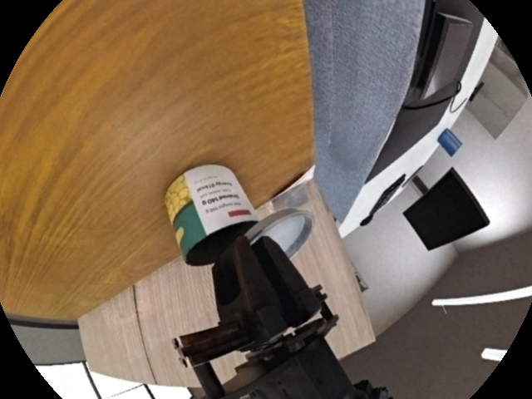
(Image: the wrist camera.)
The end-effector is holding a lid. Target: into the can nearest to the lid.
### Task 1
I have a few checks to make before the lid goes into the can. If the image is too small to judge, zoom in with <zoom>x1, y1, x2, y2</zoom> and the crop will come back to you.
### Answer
<zoom>150, 100, 390, 340</zoom>
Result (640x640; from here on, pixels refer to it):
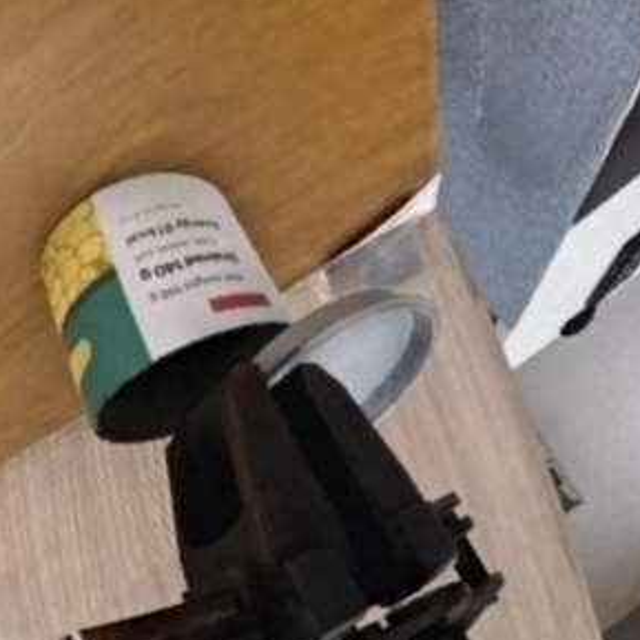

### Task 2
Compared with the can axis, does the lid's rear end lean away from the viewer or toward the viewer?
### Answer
toward

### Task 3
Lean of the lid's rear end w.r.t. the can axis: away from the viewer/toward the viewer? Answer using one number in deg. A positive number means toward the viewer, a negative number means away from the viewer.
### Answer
12

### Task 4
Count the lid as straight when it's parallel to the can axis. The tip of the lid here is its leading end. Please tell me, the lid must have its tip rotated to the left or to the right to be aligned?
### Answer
To the right.

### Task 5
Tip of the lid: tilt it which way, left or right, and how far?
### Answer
6° to the right

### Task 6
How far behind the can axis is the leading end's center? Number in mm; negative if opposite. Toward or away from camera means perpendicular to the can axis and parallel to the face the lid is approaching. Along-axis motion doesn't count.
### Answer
-9.0

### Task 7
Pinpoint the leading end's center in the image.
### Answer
(320, 379)

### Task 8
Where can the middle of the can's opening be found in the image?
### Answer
(202, 390)

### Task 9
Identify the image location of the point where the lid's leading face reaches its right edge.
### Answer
(410, 316)

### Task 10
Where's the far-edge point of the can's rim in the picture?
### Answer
(224, 414)

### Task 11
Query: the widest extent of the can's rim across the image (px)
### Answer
220 px

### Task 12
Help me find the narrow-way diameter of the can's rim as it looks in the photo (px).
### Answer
76 px

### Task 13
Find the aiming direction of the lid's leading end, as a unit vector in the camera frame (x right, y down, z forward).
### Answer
[-0.56, -0.59, 0.58]

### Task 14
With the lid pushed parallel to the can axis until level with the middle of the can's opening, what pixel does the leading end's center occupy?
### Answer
(292, 330)
